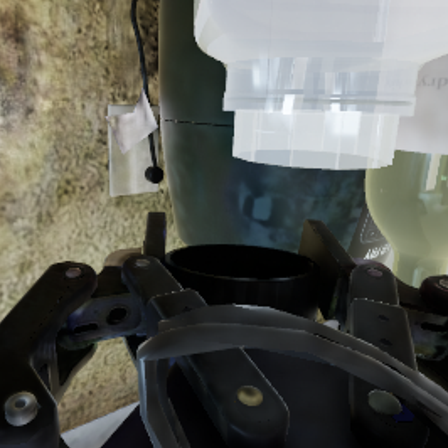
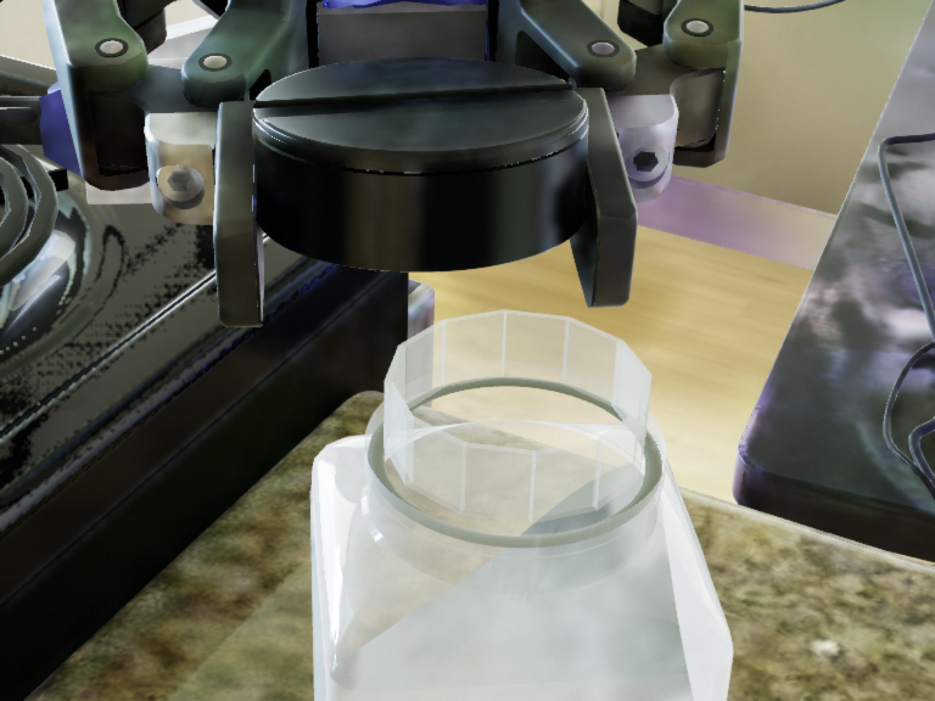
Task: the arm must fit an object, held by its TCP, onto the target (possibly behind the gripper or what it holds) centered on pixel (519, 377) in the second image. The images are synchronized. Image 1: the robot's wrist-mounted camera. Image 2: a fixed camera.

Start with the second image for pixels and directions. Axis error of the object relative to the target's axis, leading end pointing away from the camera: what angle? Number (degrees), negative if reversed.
-7
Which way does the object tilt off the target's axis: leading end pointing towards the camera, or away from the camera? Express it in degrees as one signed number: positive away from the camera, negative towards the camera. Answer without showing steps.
-7
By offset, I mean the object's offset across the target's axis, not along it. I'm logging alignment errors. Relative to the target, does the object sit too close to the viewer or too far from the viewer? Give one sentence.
It sits too close to the viewer.
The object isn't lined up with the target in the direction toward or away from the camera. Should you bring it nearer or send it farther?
Farther
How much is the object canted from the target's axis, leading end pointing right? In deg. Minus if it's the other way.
2
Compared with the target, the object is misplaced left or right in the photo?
Left
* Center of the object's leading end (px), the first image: (240, 259)
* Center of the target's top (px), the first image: (308, 157)
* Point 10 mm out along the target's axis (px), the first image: (305, 187)
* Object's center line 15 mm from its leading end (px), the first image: (238, 299)
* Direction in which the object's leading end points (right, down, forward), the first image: [0.03, -0.99, -0.13]
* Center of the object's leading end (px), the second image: (421, 212)
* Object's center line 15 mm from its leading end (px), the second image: (420, 126)
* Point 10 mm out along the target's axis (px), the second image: (521, 331)
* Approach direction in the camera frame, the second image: [-0.03, 0.85, 0.53]
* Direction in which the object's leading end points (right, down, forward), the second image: [0.00, 0.91, 0.41]
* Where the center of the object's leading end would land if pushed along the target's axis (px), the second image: (417, 398)
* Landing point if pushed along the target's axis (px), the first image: (246, 154)
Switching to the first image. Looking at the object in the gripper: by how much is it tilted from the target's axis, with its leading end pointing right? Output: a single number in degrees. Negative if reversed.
-1
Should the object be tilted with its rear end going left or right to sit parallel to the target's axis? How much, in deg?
Left, 1°
